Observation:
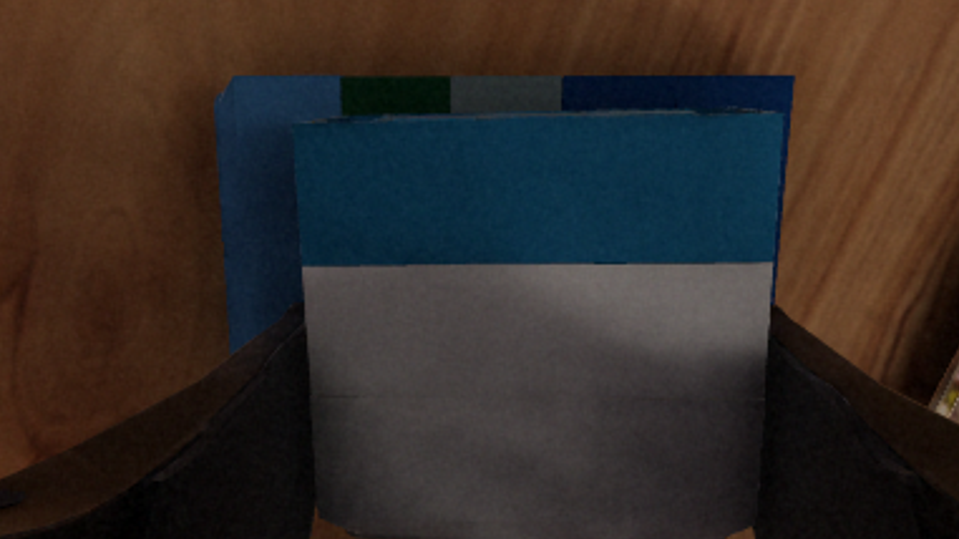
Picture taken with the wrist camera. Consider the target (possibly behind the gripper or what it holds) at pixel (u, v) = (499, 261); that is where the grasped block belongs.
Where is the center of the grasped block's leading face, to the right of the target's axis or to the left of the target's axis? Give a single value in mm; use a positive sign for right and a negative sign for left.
6

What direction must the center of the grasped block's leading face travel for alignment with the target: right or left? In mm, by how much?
left, 6 mm

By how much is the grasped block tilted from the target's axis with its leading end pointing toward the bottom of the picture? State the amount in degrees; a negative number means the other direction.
-1

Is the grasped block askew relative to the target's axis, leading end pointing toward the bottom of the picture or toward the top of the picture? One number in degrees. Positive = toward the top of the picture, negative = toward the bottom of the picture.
1

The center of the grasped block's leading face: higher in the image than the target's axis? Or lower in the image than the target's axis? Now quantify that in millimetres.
lower, 3 mm

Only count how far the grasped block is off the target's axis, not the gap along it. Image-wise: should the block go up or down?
Up

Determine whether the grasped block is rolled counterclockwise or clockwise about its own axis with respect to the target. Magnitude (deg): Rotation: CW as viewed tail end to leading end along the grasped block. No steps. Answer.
counterclockwise, 1°

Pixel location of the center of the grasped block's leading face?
[534, 290]

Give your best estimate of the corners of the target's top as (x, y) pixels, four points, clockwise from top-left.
[223, 74], [797, 72], [764, 439], [244, 423]

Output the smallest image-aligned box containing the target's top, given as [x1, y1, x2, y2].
[223, 72, 797, 439]

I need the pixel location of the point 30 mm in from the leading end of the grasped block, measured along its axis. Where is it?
[532, 336]

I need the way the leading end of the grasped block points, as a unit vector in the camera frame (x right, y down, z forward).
[0.09, -0.28, 0.96]

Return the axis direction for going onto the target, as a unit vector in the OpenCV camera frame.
[0.09, -0.25, 0.96]

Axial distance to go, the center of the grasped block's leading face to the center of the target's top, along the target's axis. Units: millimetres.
Unclear when looking along the axis: roughly 0 to 11 mm. A side view would help.

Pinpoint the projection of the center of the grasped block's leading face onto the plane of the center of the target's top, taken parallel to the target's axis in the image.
[534, 281]
